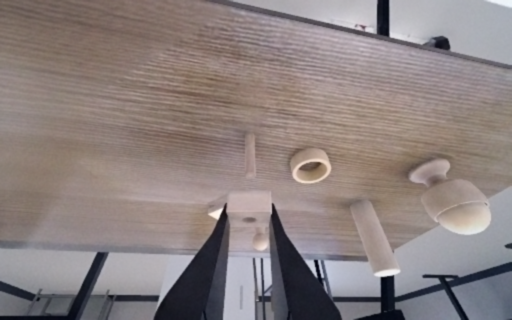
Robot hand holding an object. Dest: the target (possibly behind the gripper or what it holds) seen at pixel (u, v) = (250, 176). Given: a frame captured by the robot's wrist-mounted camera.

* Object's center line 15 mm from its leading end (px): (249, 219)
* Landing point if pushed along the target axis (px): (249, 177)
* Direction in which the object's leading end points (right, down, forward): [-0.01, -0.80, 0.60]
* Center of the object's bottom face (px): (249, 199)

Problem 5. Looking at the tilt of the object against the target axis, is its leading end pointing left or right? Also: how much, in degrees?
Right, 1°

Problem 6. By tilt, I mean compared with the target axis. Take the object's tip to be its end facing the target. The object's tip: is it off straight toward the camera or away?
Toward, by 6°.
